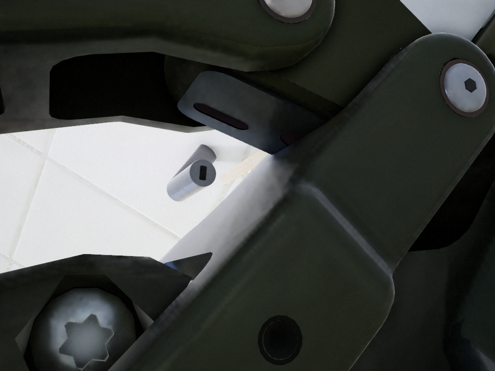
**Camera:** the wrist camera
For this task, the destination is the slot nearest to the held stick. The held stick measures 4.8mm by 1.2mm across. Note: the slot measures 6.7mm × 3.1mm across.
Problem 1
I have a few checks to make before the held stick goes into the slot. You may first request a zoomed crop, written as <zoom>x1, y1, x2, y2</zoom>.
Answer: <zoom>160, 150, 260, 250</zoom>
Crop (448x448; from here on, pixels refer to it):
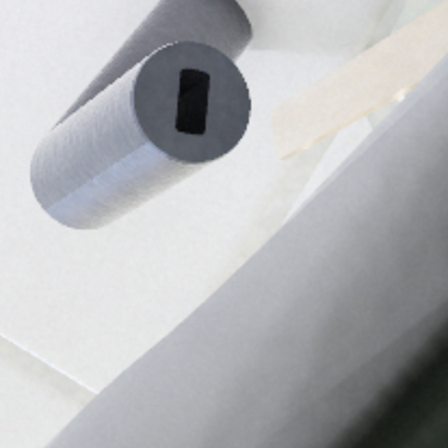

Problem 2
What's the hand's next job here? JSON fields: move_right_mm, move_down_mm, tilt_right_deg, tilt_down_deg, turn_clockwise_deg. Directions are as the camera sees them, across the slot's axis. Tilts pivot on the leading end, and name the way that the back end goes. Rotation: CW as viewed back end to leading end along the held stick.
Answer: {"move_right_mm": -0.2, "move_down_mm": -8.5, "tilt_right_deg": 3, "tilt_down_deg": -2, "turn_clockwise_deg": 13}
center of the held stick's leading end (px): [279, 134]
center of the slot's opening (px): [192, 101]
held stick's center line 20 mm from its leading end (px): [353, 91]
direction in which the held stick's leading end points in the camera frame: [-0.35, 0.17, 0.92]
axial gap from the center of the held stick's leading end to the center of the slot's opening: 24.3 mm
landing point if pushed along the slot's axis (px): [192, 185]
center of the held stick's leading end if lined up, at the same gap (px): [278, 43]
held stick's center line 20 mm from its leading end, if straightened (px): [364, 85]
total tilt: 3°
